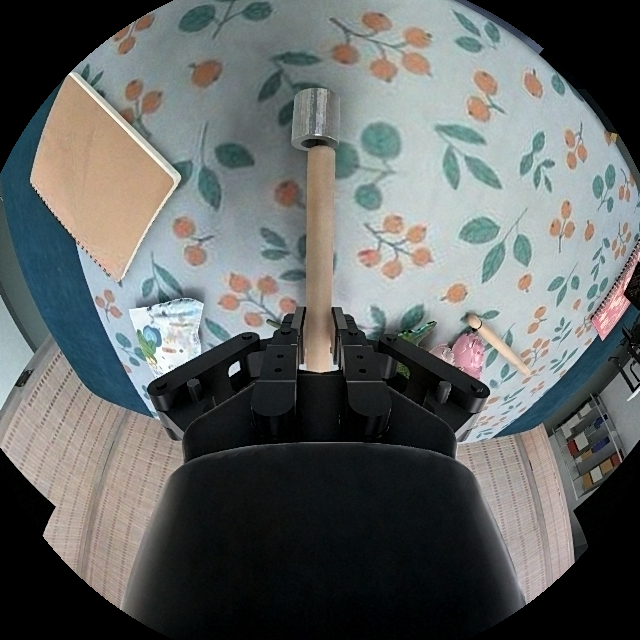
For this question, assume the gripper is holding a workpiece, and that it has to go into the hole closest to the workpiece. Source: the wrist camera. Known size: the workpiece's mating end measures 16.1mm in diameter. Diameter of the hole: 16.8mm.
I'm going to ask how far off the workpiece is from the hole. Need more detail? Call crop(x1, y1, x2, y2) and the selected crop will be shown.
crop(260, 120, 380, 240)
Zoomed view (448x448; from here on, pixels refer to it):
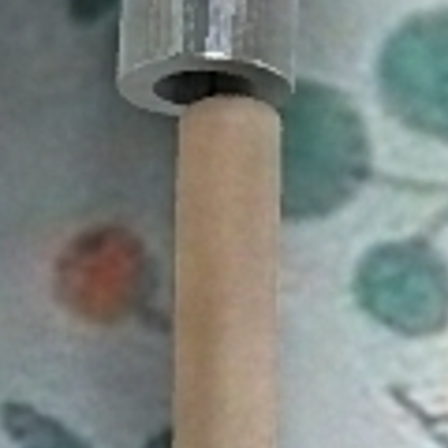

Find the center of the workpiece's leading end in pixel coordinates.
(230, 100)

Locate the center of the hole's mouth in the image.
(205, 89)

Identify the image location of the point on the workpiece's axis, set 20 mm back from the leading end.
(228, 214)

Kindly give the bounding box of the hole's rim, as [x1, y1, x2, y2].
[152, 70, 259, 107]

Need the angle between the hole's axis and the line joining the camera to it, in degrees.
67.7 degrees

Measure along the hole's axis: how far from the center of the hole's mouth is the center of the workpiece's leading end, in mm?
1.8 mm

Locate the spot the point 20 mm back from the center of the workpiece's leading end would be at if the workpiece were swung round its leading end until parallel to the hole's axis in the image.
(226, 213)

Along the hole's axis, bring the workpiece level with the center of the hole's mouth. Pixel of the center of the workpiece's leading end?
(230, 90)

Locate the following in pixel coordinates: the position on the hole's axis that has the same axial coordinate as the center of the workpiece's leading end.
(205, 99)

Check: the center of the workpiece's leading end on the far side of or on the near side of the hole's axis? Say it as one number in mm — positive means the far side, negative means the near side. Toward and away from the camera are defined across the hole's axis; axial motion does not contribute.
-0.3

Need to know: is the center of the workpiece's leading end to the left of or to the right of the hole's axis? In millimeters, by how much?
Right, 4.0 mm

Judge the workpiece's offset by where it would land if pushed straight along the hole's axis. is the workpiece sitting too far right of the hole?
yes
